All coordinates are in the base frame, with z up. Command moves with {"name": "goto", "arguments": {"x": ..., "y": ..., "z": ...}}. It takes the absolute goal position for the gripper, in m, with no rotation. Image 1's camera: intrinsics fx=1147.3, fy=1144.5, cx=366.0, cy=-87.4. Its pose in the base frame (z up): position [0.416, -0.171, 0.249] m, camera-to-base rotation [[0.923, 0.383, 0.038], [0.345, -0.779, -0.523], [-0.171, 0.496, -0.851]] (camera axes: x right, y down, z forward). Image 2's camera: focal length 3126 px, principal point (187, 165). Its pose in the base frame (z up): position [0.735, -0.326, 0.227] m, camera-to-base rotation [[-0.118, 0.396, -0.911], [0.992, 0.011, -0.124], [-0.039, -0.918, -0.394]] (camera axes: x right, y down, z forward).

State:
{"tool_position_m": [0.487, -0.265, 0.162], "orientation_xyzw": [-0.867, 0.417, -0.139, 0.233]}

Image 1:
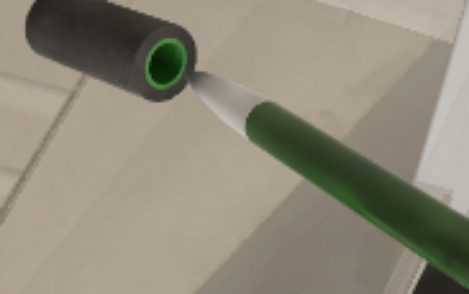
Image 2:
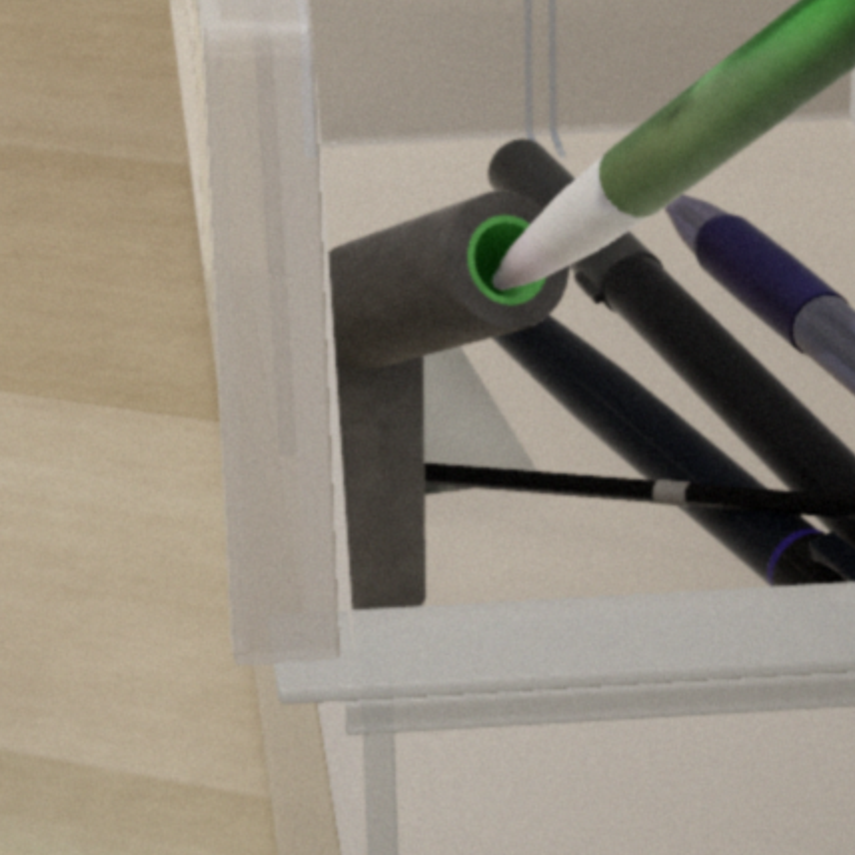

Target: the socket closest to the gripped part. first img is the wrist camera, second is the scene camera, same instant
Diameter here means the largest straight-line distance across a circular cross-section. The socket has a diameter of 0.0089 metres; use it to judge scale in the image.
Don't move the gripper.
{"name": "goto", "arguments": {"x": 0.487, "y": -0.265, "z": 0.162}}
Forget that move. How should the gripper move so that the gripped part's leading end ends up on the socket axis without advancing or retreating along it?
{"name": "goto", "arguments": {"x": 0.484, "y": -0.263, "z": 0.164}}
